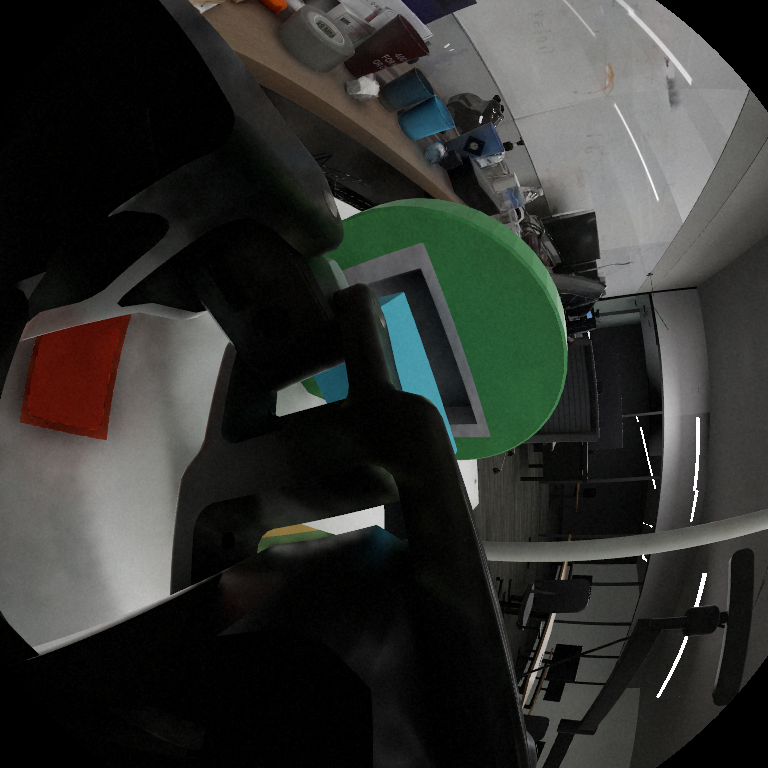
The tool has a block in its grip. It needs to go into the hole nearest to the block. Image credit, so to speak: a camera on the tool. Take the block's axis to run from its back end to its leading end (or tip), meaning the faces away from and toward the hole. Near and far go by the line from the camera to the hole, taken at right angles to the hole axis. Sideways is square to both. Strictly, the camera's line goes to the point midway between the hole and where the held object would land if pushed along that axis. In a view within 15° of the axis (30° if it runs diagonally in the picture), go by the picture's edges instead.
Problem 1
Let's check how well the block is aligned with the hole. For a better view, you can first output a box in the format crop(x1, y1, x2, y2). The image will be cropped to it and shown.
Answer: crop(230, 170, 560, 500)
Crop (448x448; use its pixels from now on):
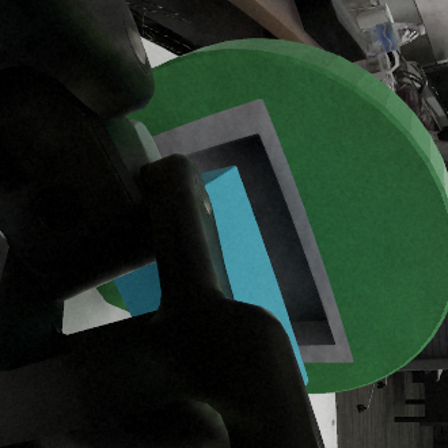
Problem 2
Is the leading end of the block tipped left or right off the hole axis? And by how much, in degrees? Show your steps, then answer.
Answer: Leading end at [228, 286]
10 mm back along its center line: [208, 306]
If it were straight, that would be at [213, 309]
The difference has a component of 5.9 px left
At about 3.91 px/mm, that's 5.9 / 3.91 = 1.5 mm
Its back end leans asin(1.5 / 10) = 9° that way, so its leading end points right
Final answer: 9° right
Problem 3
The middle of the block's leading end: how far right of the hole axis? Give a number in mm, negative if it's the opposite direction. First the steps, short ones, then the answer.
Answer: Leading end at [228, 286], hole at [245, 259]
Gap along the axis ≈ 13.0 mm
Pushed straight in, it lands at [246, 259]
Its miss has a component of 0.8 px right
Scale that way ≈ 3.43 px/mm
Offset = 0.8 / 3.43 = 0.2 mm
Final answer: 0.2
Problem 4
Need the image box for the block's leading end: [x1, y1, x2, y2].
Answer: [143, 164, 309, 381]
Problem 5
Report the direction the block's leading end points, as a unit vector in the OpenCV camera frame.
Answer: [0.55, -0.53, 0.64]
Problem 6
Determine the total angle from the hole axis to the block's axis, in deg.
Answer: 9
